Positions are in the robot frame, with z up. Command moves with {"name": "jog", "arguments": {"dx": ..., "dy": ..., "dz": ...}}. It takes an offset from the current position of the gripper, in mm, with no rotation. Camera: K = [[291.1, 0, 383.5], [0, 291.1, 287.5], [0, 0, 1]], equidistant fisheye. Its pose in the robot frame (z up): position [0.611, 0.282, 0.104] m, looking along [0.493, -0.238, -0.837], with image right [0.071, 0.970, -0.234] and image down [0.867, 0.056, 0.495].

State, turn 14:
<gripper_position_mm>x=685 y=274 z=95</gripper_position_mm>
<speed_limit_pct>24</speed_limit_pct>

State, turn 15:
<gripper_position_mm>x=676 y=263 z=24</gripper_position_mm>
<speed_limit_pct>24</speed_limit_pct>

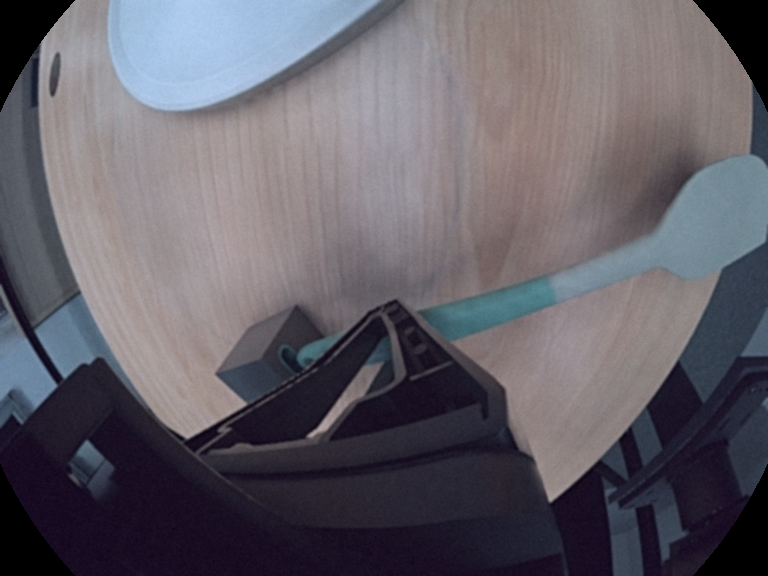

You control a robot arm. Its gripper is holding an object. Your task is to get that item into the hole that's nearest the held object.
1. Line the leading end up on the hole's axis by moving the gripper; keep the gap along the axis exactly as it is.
{"name": "jog", "arguments": {"dx": -1, "dy": -1, "dz": 2}}
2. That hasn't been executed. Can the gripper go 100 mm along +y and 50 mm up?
{"name": "jog", "arguments": {"dx": 0, "dy": 100, "dz": 50}}
